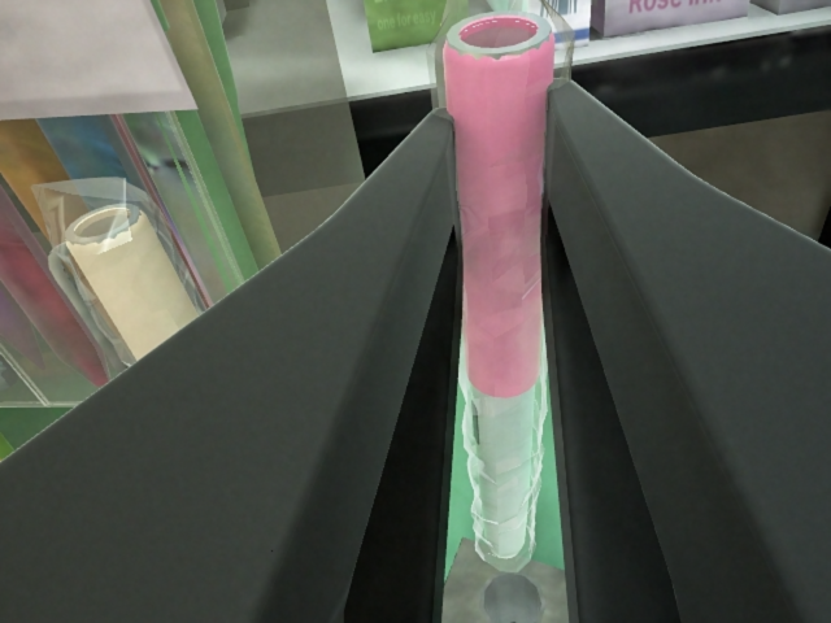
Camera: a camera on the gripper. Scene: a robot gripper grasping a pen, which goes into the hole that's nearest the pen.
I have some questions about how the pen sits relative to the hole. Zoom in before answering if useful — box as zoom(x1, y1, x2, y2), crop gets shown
zoom(350, 333, 640, 623)
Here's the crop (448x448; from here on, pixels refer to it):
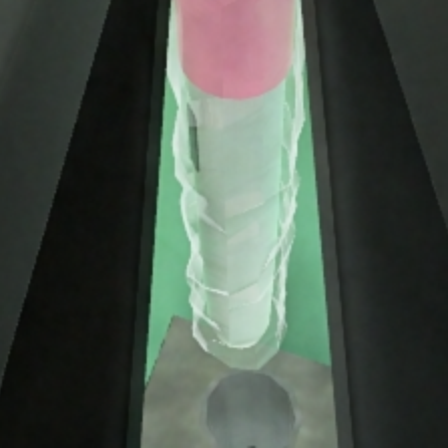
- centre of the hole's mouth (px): [249, 414]
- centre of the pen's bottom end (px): [239, 325]
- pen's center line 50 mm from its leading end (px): [237, 184]
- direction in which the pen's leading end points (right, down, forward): [0.12, 0.68, 0.72]
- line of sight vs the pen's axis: 21°
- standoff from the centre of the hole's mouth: 31.9 mm
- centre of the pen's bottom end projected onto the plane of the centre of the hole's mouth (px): [246, 405]
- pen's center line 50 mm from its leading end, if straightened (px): [223, 149]
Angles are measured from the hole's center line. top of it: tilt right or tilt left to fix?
left
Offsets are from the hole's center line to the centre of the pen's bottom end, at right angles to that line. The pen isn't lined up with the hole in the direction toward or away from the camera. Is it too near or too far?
Too far
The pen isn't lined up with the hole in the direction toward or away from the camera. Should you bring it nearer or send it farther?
Nearer
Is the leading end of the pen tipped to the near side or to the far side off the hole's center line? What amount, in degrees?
far side, 7°
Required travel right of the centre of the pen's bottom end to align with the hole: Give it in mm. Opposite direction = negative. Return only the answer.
0.5
